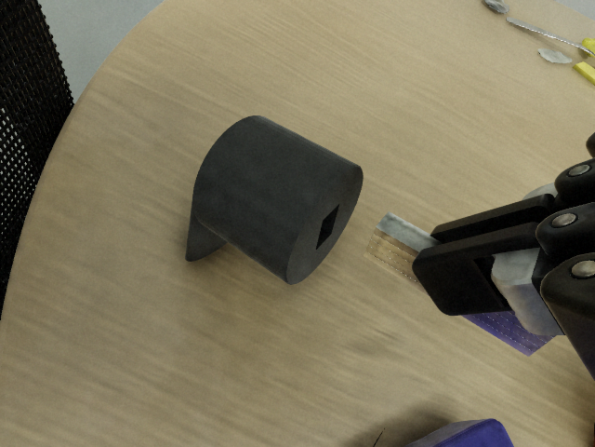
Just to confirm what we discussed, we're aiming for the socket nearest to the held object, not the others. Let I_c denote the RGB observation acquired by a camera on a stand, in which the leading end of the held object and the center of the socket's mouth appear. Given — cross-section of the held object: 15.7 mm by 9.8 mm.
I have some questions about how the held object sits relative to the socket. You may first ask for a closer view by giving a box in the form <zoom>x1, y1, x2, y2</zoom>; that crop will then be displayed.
<zoom>260, 110, 420, 270</zoom>
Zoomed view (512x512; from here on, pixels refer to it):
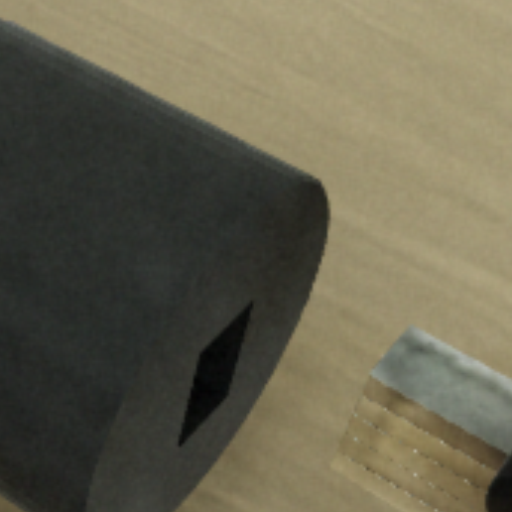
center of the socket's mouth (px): (214, 376)
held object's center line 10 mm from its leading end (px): (448, 442)
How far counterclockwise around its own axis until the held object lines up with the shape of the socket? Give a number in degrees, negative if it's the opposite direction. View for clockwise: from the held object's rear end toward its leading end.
+1
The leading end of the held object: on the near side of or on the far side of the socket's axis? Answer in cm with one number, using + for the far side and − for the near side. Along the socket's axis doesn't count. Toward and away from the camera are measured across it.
-0.50
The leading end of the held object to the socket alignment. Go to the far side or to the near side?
far side
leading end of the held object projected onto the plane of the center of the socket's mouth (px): (234, 319)
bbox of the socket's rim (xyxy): [176, 298, 254, 450]
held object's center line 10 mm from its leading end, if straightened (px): (448, 442)
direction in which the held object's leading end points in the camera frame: [-0.80, -0.49, 0.34]
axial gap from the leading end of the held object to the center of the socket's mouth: 1.75 cm
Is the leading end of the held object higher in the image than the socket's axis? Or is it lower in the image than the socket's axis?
higher
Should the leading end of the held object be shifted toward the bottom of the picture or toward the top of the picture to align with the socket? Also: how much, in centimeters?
down, 0.69 cm
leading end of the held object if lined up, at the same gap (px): (341, 452)
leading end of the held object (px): (367, 396)
